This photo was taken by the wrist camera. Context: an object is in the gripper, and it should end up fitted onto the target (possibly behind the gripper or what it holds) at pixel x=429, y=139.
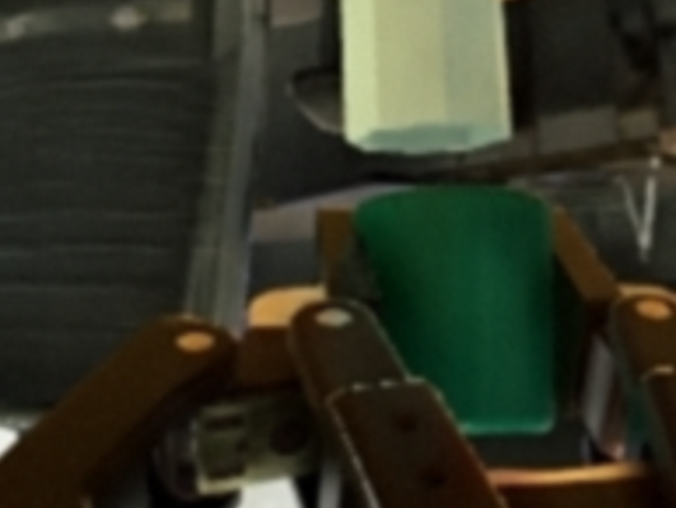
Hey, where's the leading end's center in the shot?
(452, 207)
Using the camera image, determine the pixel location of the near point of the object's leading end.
(453, 181)
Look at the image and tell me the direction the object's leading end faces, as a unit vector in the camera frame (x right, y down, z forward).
[0.03, -0.95, 0.31]
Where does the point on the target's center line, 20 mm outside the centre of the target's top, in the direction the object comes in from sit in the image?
(434, 254)
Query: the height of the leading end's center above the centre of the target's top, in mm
12.1
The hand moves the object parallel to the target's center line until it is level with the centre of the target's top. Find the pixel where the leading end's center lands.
(449, 137)
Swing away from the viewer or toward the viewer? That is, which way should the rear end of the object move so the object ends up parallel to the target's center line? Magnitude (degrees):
7.4 degrees away
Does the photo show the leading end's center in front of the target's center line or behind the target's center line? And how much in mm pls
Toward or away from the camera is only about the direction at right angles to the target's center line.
Can't tell exactly from this view: somewhere between 9.0 mm in front and 6.0 mm behind. A closer look or another angle would help.
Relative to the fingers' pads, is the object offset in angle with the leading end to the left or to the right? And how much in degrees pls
1.7 degrees right
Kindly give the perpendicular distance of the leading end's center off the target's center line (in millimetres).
3.5
